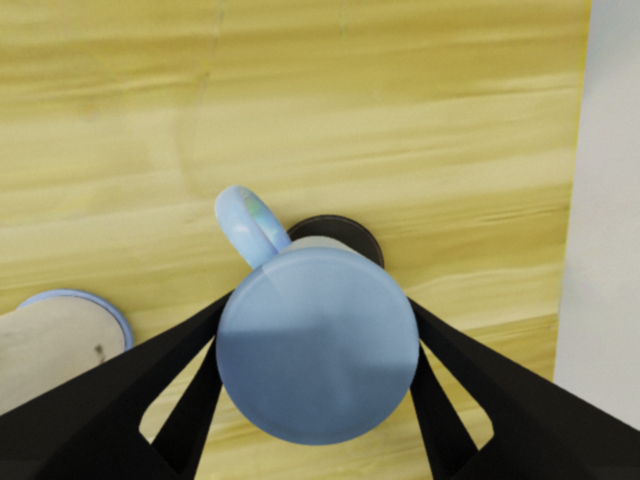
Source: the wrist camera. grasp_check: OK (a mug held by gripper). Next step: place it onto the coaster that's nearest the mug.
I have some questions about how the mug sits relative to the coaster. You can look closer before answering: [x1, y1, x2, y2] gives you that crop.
[180, 160, 460, 440]
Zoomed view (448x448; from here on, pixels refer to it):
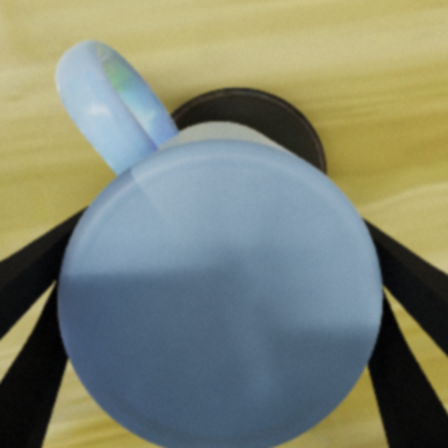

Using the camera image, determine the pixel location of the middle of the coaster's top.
(236, 181)

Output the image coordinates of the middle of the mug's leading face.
(218, 200)

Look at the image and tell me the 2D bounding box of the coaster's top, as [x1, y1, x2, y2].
[141, 87, 327, 267]

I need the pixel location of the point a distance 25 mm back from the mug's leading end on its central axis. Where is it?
(219, 216)

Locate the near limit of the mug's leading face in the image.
(196, 124)

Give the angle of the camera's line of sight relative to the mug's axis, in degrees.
15.6

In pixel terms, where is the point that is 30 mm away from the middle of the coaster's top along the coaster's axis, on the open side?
(244, 202)

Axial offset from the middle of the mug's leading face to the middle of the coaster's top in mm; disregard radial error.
Unclear from this far: probably 20 to 41 mm. A closer look would help.

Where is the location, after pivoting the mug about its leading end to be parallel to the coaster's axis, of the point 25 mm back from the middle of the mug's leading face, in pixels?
(222, 223)

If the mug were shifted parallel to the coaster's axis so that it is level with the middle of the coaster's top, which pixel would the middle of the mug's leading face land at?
(215, 183)

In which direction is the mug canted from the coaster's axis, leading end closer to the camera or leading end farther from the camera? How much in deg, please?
7.9 degrees farther

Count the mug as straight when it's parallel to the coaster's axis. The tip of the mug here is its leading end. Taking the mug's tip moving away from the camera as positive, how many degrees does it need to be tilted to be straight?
-7.9°

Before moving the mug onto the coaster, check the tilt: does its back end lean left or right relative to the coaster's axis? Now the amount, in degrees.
1.8 degrees left

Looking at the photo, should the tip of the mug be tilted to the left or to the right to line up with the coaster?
To the left.

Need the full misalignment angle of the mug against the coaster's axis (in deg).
8.1
